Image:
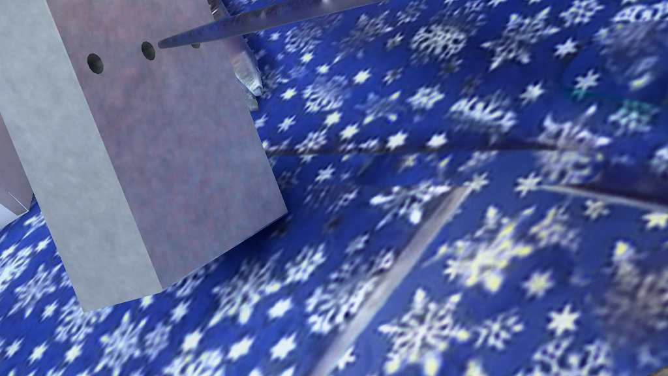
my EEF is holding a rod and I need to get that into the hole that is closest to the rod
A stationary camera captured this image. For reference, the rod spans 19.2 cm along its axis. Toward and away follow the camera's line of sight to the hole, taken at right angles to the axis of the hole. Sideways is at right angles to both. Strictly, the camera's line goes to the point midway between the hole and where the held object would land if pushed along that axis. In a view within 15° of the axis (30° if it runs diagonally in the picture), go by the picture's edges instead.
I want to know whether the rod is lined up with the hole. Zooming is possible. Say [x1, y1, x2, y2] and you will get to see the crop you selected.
[100, 0, 270, 170]
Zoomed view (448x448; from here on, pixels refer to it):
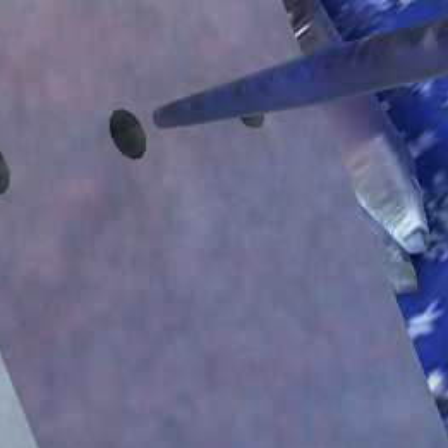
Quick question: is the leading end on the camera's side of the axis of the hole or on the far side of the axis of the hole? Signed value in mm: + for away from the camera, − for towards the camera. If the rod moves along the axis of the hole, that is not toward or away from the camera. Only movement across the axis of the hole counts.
0
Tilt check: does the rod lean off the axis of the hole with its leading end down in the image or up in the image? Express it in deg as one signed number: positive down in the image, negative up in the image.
-5
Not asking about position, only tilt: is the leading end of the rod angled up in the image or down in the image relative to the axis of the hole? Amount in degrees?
5° up
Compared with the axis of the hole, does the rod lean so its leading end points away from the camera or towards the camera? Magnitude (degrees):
24° away
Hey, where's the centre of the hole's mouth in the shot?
[128, 134]
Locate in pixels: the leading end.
[156, 119]
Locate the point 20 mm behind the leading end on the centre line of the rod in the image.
[264, 91]
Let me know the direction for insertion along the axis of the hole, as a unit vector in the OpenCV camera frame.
[-0.83, 0.25, 0.49]
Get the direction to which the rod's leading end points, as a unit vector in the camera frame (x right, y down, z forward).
[-0.63, 0.01, 0.77]
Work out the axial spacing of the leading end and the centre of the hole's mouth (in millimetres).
4
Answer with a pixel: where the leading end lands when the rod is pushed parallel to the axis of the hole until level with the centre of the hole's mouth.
[126, 132]
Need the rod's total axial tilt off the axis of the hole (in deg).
24
